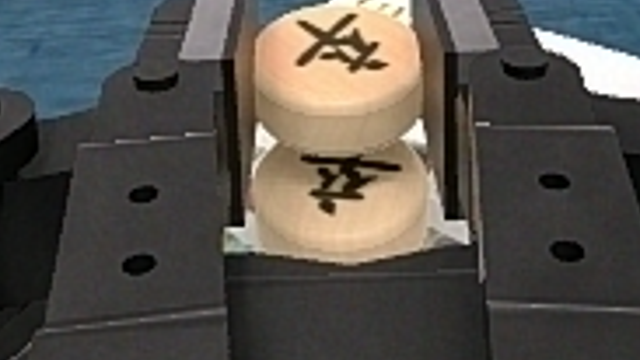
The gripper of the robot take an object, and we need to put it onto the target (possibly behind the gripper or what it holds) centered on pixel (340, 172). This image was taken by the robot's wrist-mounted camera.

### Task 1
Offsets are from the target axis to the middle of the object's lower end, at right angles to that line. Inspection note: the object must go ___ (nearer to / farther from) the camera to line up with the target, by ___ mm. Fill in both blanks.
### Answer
Nearer to, 6.0 mm
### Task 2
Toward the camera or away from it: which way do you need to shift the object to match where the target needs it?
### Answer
Toward
